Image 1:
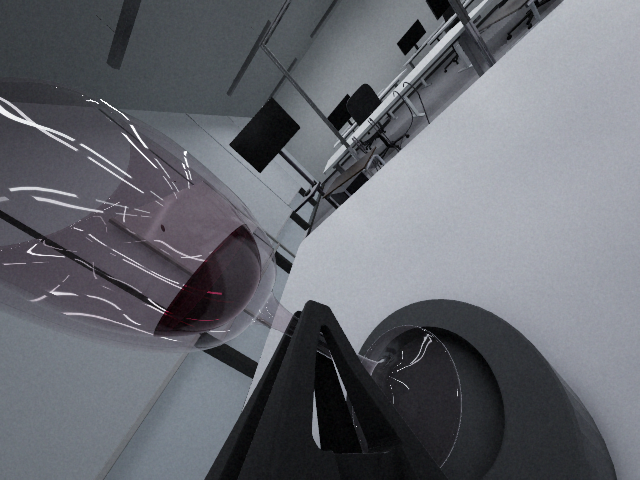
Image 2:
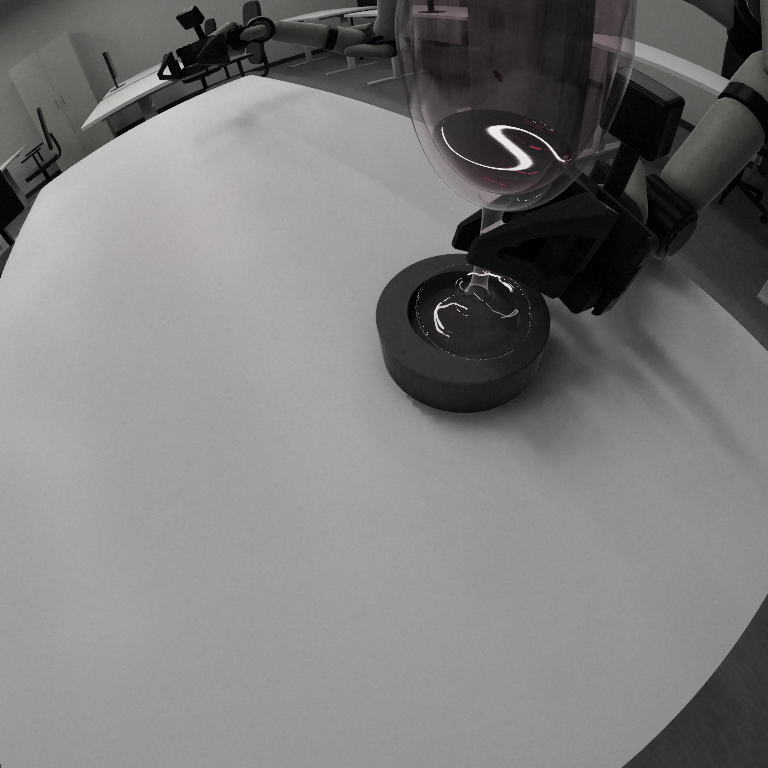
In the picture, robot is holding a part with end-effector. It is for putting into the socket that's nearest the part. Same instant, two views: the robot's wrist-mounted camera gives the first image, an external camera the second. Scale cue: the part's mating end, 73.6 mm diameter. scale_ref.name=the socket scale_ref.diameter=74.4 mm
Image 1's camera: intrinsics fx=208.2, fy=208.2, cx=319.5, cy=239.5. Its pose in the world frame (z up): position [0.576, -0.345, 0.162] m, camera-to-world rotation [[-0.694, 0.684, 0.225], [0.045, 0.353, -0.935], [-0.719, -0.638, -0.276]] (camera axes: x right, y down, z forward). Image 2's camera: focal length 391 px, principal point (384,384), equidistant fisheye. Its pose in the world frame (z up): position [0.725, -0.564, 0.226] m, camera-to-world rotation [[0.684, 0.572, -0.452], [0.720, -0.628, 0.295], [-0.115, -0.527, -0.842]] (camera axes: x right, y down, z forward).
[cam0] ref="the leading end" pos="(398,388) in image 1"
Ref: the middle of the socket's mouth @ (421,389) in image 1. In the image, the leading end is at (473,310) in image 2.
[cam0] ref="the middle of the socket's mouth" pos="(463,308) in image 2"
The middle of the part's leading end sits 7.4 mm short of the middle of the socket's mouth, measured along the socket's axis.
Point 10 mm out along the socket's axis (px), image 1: (410,381)
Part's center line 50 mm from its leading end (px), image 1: (329,347)
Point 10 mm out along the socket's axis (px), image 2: (464,298)
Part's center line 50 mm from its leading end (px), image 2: (484,255)
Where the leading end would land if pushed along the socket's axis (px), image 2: (473,317)
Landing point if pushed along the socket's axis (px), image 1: (406,394)
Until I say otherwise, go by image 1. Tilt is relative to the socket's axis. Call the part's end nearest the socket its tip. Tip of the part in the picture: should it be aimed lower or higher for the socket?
lower
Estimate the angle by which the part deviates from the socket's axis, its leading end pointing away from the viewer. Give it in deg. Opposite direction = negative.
-6
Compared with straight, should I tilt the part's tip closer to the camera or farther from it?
Farther from the camera.
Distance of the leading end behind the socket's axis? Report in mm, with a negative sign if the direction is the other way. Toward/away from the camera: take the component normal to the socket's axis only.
7.0
